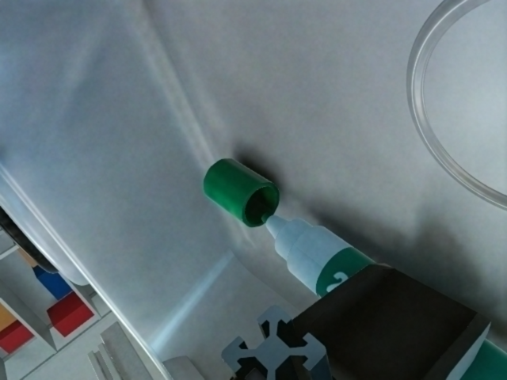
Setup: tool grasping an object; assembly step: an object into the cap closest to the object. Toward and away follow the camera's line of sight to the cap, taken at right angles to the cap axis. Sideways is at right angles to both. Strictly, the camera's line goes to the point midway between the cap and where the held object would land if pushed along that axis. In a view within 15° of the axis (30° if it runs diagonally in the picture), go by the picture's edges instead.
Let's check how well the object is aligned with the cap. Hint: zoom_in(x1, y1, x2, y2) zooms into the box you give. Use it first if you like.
zoom_in(250, 160, 360, 270)
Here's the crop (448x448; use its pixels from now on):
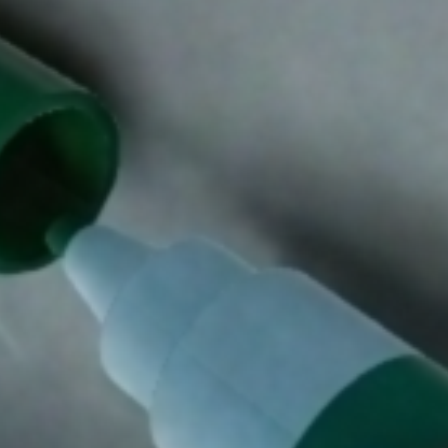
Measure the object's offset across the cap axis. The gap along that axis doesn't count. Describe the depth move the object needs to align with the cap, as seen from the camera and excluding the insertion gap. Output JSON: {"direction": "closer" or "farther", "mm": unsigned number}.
{"direction": "closer", "mm": 3.7}
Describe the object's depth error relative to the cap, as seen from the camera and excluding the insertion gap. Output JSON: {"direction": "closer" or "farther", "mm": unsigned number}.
{"direction": "farther", "mm": 3.7}
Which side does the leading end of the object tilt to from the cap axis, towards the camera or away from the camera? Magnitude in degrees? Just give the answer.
away, 1 degree
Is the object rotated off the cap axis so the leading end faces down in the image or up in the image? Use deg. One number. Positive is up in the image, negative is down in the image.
3
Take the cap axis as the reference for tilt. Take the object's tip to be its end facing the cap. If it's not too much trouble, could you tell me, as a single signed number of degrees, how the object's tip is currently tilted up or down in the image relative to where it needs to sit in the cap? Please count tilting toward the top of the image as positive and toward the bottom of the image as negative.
+3°
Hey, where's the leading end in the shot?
[59, 229]
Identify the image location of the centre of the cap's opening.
[46, 186]
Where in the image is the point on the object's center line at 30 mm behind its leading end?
[313, 426]
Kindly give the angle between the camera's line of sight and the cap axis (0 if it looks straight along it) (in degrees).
50 degrees
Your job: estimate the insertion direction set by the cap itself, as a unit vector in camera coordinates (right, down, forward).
[-0.63, -0.40, 0.67]
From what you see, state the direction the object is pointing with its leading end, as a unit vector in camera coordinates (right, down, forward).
[-0.59, -0.43, 0.68]
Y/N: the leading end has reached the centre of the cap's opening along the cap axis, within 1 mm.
yes
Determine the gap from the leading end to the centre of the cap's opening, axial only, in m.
0.0008 m
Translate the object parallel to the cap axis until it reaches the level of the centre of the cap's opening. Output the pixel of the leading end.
[53, 225]
